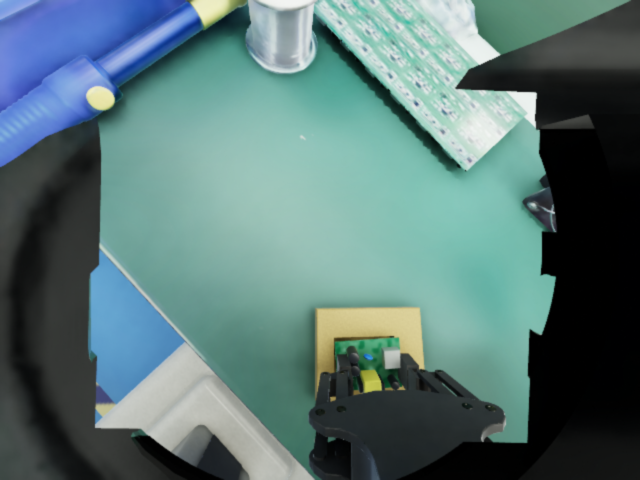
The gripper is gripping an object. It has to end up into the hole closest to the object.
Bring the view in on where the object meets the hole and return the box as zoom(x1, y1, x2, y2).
zoom(320, 320, 430, 430)
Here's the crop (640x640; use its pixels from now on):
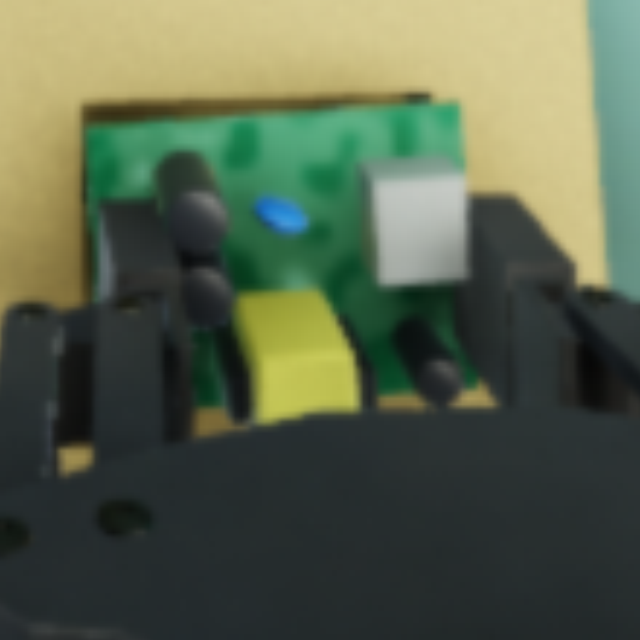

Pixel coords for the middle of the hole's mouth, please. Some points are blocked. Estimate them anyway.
(264, 243)

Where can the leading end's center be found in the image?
(280, 254)

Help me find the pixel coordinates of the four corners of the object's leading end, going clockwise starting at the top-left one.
(84, 125), (458, 99), (476, 383), (101, 411)

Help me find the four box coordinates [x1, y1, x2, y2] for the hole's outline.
[80, 92, 449, 404]

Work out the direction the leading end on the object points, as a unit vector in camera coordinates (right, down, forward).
[-0.02, 0.02, 1.00]

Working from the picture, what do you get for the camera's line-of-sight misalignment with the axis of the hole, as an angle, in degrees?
21 deg

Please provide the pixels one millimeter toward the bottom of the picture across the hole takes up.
8.1

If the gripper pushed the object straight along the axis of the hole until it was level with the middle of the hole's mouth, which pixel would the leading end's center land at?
(263, 239)

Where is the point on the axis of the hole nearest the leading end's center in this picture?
(281, 258)

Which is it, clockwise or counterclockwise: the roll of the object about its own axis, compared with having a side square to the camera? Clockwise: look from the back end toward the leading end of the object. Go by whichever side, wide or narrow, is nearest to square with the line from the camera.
Clockwise

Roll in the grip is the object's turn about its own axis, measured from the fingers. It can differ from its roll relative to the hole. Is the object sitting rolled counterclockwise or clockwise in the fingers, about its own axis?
Counterclockwise

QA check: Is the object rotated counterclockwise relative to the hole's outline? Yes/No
Yes

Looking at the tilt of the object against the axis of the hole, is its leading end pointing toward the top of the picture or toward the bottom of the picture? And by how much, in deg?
Up, 10 deg
